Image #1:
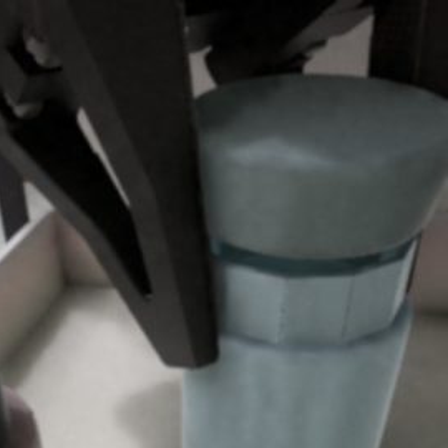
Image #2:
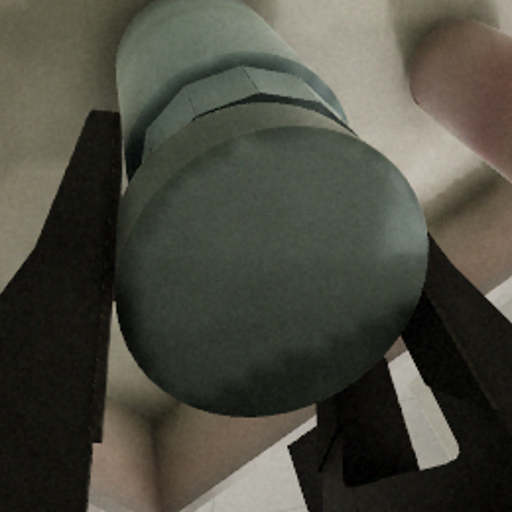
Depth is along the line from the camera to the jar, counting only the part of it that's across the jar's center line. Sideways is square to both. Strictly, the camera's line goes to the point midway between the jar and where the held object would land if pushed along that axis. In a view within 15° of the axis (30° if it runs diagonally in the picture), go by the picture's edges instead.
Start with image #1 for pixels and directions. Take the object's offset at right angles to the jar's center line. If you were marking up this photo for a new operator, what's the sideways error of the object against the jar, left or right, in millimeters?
Left, 1.3 mm
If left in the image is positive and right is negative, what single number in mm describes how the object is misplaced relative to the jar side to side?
+1.3 mm
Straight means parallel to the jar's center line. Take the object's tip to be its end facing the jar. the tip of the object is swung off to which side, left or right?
left
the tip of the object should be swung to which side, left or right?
right
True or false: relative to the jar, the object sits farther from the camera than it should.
True
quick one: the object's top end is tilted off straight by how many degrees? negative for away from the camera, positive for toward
+6°
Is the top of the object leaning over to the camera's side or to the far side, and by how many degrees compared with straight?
To the camera's side, 6 degrees.
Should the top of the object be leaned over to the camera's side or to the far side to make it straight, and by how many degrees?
To the far side, 6 degrees.
